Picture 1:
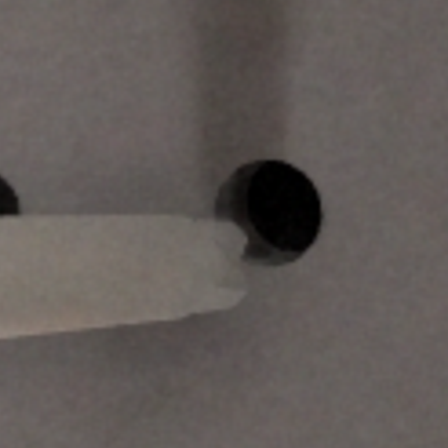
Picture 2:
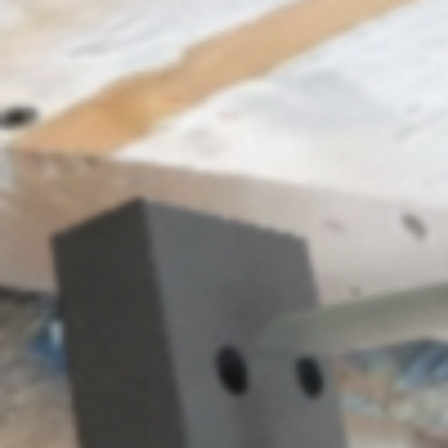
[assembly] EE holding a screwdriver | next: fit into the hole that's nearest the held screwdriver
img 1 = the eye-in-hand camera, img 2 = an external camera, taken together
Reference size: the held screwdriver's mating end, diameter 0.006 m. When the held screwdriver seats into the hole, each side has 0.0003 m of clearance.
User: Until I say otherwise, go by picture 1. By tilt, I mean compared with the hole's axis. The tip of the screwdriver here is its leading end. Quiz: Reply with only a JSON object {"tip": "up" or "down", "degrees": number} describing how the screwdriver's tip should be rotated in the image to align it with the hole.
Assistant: {"tip": "up", "degrees": 3.8}
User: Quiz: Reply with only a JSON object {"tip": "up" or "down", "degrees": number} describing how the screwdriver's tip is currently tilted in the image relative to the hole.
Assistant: {"tip": "down", "degrees": 3.8}
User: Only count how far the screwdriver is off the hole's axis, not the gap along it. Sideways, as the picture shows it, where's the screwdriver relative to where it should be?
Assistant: Too far left
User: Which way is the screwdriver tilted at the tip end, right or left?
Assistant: Right
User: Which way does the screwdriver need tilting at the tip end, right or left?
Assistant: Left
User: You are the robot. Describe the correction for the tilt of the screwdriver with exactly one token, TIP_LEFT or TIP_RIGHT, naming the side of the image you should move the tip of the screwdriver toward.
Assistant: TIP_LEFT
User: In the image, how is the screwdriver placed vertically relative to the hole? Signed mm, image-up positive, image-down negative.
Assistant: -2.9 mm
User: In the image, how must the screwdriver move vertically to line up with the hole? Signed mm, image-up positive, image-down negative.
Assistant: +2.9 mm
